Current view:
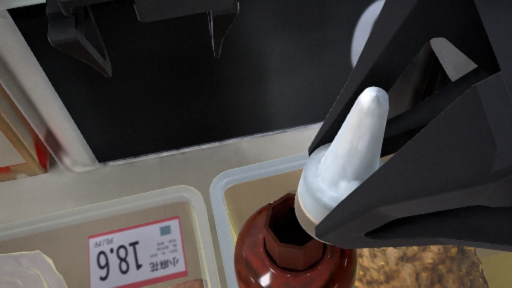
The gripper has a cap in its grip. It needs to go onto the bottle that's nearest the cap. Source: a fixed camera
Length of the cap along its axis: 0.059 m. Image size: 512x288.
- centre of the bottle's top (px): (295, 220)
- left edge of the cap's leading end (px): (294, 202)
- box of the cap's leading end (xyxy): [294, 173, 375, 246]
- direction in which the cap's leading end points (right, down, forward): [-0.05, 0.58, 0.81]
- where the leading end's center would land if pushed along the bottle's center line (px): (333, 214)
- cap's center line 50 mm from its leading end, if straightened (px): (347, 118)
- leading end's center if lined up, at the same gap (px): (295, 214)
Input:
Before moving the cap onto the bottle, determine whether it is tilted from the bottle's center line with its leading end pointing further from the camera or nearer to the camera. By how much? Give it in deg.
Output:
nearer, 1.7°
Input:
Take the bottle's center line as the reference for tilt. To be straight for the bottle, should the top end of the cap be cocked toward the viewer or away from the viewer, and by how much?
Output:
Toward the viewer, 1.7°
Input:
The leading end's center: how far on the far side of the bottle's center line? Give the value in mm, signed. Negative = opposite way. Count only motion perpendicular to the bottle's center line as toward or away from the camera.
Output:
3.7
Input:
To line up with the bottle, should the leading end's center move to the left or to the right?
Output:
left
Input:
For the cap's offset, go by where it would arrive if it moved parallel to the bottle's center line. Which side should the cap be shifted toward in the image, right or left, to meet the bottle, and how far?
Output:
Left, 13.1 mm
